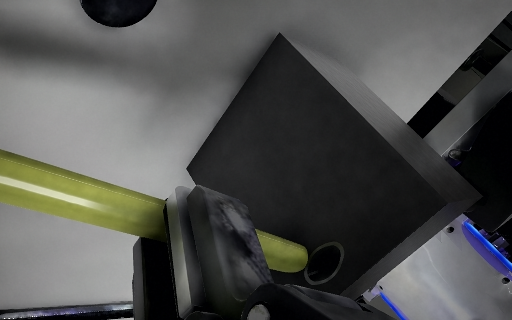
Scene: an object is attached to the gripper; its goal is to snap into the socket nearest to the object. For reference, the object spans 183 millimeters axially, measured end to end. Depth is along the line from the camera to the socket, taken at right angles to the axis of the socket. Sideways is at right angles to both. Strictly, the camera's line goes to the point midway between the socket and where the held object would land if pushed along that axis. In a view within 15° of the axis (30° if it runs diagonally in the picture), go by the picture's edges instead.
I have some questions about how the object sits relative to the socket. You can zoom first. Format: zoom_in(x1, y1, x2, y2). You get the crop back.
zoom_in(250, 180, 370, 300)
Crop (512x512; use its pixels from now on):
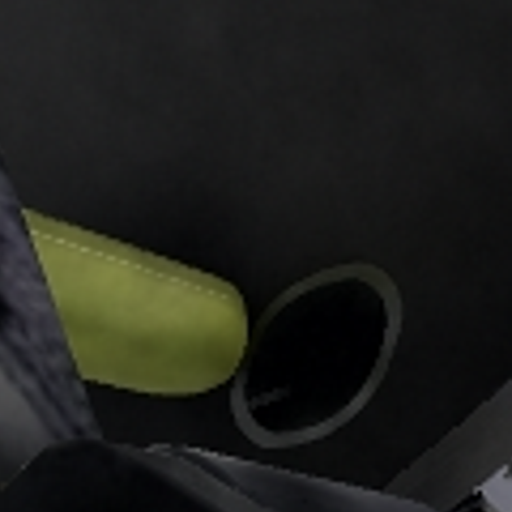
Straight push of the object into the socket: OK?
No. Swing the object's tail end 22° toward the bottom of the picture and 5° toward the viewer, pivoting on its leading end. Shift the object 3.1 mm toward the bottom of the picture and 7.5 mm toward the viewer. Then guide it straight in.
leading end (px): (216, 345)
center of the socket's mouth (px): (313, 356)
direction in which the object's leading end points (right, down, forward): [0.76, 0.34, 0.55]
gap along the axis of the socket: 2.0 mm
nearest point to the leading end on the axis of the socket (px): (300, 360)
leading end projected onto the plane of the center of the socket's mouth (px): (229, 341)
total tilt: 23°
